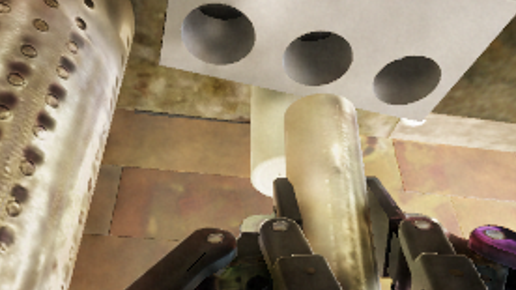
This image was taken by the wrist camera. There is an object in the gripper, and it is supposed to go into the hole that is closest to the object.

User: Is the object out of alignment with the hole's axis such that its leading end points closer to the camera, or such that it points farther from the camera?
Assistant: closer
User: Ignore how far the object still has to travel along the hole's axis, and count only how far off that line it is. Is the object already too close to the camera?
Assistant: No
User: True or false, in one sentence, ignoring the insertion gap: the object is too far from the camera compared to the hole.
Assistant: True, it is too far from the camera.
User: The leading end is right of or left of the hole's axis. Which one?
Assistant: left
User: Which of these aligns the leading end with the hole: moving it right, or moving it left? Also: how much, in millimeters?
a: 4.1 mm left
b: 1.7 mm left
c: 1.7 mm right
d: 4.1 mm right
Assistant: c
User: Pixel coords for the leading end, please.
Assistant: (319, 116)
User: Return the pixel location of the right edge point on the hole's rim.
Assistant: (353, 55)
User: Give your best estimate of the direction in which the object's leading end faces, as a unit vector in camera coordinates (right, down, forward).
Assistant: [-0.01, -0.86, 0.51]
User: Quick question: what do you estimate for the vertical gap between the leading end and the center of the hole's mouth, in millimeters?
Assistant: 31.7 mm
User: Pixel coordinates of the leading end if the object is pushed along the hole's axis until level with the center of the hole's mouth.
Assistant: (314, 64)
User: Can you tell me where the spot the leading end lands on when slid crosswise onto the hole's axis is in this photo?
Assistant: (322, 112)
